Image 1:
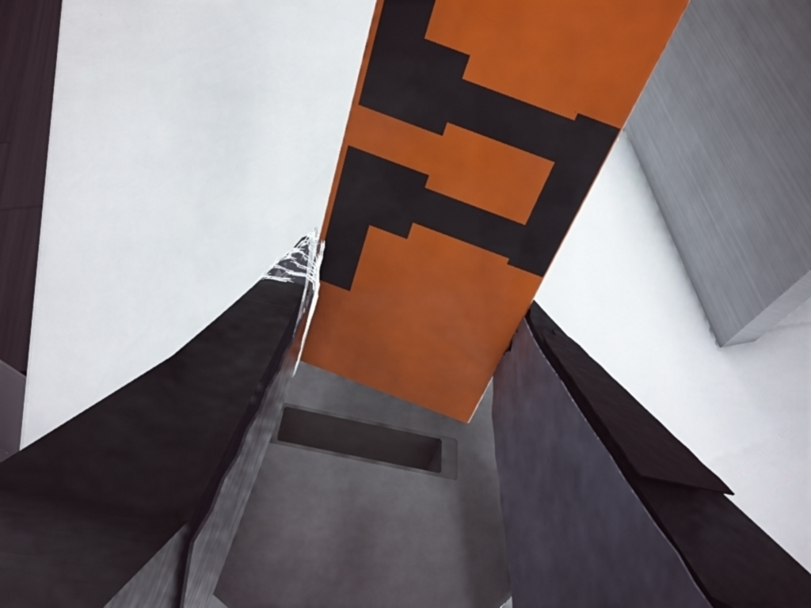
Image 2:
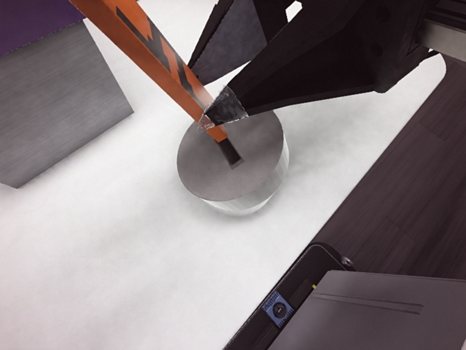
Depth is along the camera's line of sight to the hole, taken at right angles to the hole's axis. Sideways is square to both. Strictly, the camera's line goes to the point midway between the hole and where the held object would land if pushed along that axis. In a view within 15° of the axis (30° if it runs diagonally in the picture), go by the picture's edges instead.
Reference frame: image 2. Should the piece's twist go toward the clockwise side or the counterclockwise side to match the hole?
counterclockwise
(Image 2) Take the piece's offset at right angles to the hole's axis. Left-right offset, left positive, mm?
-5.6 mm
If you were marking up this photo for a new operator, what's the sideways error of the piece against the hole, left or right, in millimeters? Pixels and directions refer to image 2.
Right, 5.6 mm
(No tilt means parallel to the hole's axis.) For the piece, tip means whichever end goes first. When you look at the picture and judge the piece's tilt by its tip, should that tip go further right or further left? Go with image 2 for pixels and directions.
The tip should go further left.
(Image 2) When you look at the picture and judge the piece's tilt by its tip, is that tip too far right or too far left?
The tip is too far right.
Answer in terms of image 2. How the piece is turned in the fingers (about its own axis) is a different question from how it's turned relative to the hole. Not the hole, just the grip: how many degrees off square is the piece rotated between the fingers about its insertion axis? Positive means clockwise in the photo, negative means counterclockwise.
14°
